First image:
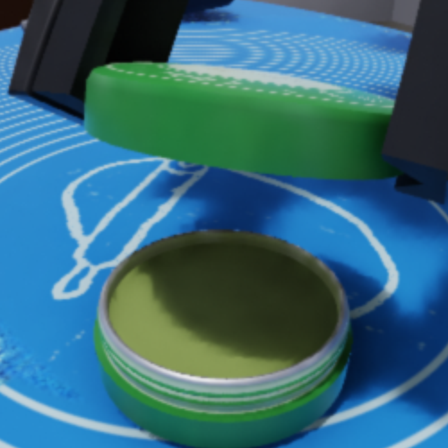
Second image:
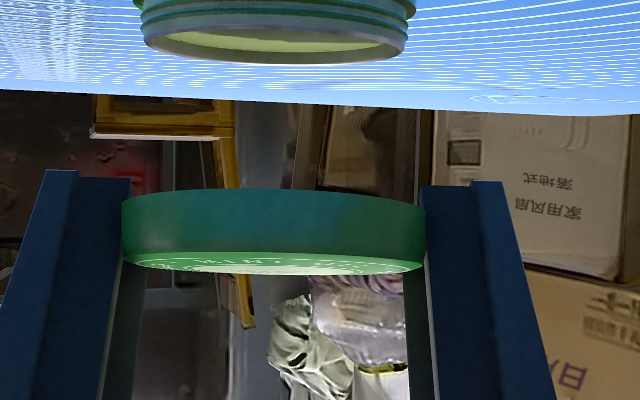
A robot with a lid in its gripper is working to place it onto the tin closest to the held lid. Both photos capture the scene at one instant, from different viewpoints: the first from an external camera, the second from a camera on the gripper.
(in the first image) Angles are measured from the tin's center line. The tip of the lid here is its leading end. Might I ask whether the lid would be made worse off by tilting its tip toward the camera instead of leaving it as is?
Yes
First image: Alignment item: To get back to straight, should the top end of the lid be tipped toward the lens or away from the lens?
The top end should be tipped 11° toward the lens.
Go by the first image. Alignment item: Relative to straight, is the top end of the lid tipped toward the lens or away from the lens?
The top end is tipped 11° away from the lens.
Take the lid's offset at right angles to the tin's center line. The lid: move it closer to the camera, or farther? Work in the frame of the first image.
Closer
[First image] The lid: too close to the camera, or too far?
Too far
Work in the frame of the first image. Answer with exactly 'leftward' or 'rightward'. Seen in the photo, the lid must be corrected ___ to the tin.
leftward
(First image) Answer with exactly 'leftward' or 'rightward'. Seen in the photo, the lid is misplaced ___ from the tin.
rightward
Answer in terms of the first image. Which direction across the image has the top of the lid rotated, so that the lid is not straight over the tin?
Right
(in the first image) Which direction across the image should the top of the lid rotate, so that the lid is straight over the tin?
Left
